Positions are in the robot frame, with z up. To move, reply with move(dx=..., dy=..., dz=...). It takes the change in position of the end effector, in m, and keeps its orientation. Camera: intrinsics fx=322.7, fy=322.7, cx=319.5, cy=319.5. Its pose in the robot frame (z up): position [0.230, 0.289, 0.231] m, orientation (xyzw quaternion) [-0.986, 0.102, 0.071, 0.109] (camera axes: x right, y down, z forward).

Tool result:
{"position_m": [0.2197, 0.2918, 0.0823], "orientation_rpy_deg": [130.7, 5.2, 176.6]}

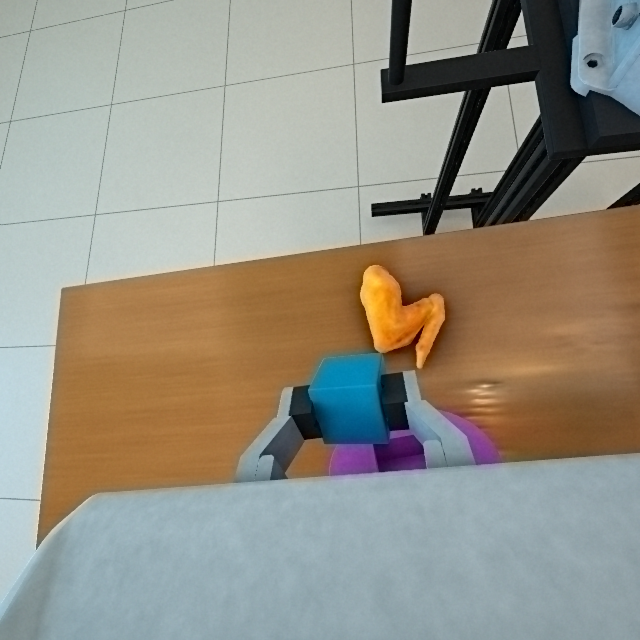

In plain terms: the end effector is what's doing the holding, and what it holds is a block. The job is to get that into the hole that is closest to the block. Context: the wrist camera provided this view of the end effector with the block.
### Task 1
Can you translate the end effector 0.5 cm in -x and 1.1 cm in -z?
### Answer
move(dx=-0.0050, dy=0.0000, dz=-0.0110)
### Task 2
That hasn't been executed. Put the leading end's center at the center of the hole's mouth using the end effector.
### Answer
move(dx=0.0188, dy=-0.0214, dz=-0.0165)
